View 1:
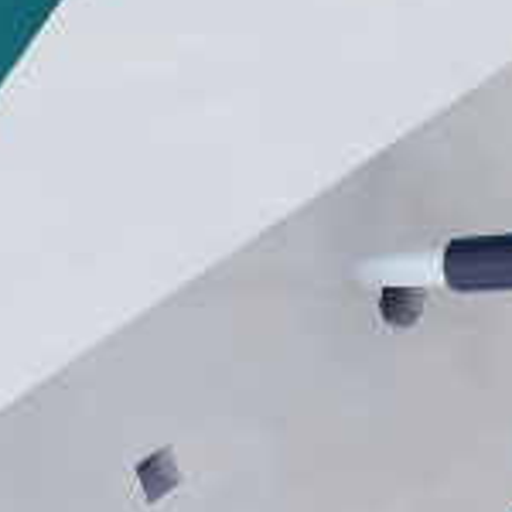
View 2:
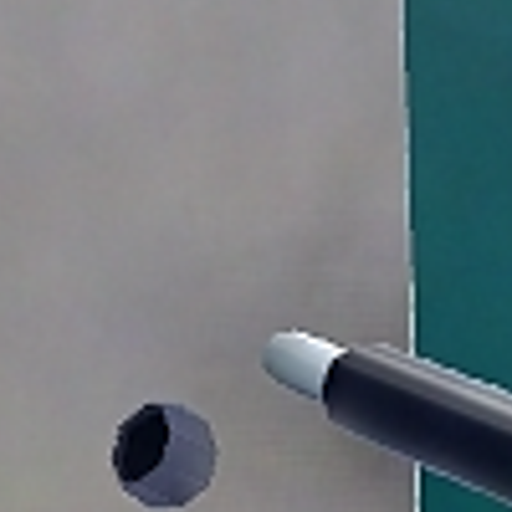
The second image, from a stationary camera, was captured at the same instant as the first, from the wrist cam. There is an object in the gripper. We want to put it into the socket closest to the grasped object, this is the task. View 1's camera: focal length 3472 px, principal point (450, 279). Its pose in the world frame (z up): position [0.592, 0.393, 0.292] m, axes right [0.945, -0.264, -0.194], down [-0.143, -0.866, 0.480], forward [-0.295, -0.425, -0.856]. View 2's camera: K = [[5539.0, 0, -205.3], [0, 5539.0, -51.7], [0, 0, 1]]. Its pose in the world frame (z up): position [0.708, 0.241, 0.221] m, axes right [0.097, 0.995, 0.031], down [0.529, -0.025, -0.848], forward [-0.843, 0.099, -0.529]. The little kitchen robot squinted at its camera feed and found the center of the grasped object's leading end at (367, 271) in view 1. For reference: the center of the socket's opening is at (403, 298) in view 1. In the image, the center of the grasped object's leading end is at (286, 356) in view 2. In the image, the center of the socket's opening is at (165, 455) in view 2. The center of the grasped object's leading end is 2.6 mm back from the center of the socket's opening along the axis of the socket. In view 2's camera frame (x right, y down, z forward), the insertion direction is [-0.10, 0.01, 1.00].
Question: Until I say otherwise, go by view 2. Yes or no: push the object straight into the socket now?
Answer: No. Tilt the object's tail end 9 deg to the left and 5 deg toward the top of the picture, pivoting on its leading end. Shift the object 5.1 mm to the left and 4.6 mm toward the bottom of the picture. Then slide it straight in.
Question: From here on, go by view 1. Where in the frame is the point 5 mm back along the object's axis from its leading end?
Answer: (414, 268)
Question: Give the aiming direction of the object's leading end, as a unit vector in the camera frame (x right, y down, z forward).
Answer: [-0.70, 0.04, 0.72]
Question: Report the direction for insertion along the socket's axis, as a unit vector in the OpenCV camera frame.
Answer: [-0.69, -0.14, 0.71]
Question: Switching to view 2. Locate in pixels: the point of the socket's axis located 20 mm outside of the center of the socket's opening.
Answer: (244, 492)
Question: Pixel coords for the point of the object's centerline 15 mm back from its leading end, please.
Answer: (408, 407)
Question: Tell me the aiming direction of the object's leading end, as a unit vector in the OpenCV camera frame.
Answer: [-0.26, -0.07, 0.96]
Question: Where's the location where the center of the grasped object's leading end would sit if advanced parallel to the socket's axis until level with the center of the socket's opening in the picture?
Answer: (276, 353)
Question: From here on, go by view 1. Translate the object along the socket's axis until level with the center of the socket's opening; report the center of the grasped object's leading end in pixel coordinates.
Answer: (343, 266)
